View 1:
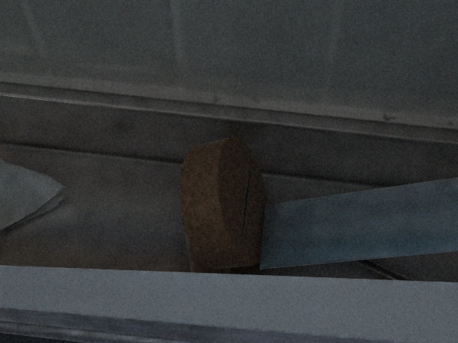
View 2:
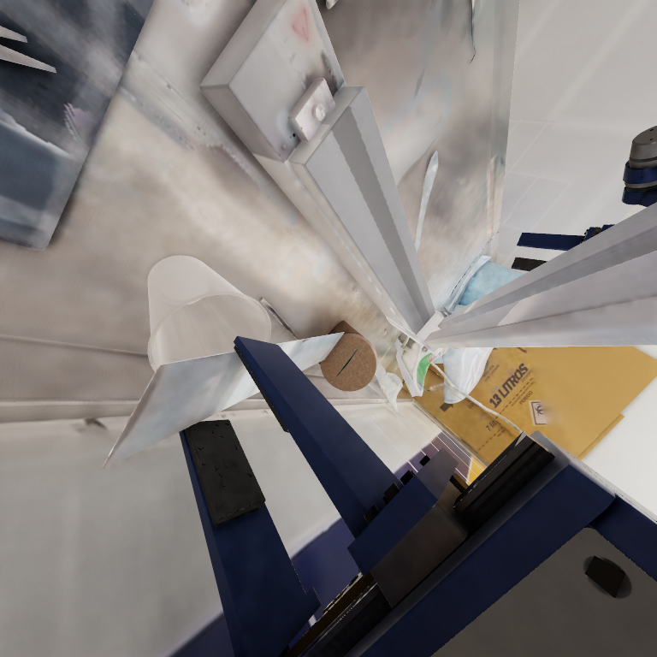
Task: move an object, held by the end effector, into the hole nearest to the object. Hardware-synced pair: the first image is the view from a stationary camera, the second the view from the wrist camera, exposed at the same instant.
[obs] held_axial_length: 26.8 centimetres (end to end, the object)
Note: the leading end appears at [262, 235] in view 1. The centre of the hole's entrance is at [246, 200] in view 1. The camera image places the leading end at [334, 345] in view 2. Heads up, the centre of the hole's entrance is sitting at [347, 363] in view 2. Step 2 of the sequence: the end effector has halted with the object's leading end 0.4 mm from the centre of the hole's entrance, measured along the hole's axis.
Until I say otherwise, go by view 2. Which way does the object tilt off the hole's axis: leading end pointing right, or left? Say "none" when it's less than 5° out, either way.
none

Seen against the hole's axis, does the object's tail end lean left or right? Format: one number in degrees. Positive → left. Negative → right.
1

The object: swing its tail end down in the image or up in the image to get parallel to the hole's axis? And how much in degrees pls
1° down

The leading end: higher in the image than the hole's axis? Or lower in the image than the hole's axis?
Higher
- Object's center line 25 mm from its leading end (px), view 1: [299, 231]
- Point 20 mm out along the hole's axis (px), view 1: [276, 195]
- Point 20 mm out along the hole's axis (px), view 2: [344, 365]
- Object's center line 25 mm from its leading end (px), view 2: [329, 347]
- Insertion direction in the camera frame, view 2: [0.27, -0.04, 0.96]
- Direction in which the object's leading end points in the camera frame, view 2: [0.29, -0.02, 0.96]
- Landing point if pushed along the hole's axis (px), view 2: [334, 345]
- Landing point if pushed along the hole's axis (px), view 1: [262, 235]
